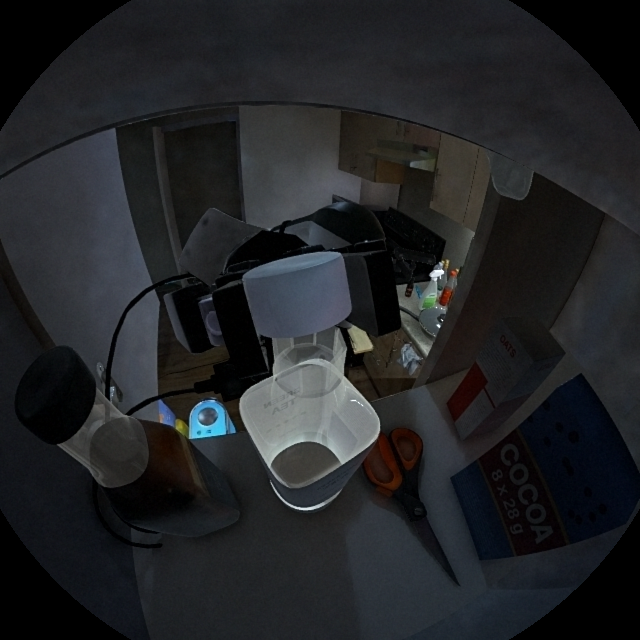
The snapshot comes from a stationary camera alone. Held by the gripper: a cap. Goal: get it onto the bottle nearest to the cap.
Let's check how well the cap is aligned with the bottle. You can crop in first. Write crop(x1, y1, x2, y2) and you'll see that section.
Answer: crop(190, 200, 380, 390)
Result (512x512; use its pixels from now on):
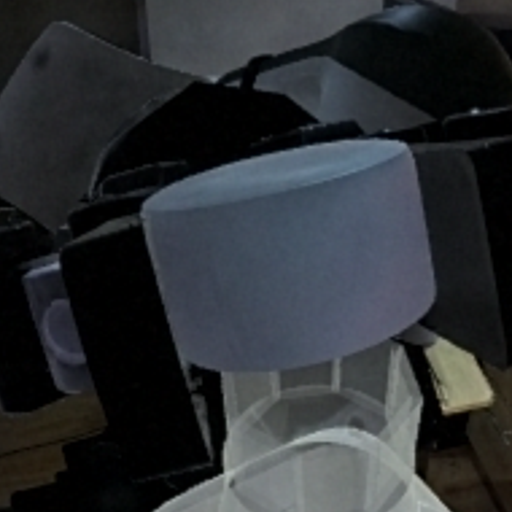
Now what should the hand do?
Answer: Tilt the cap's upper end 12.0 degrees to the right and 19.3 degrees nearer to the camera, pivoting on its lower end. Shift the cap 1.6 mm to the right and 2.4 mm nearer to the camera. Then push it straight on.
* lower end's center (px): [305, 311]
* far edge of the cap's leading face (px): [314, 270]
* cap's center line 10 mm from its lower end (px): [286, 228]
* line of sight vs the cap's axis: 70.3 degrees
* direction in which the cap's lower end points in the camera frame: [0.19, 0.91, 0.37]
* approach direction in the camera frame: [-0.03, 0.76, 0.65]
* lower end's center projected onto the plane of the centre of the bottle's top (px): [306, 368]
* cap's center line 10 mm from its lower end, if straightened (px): [304, 238]
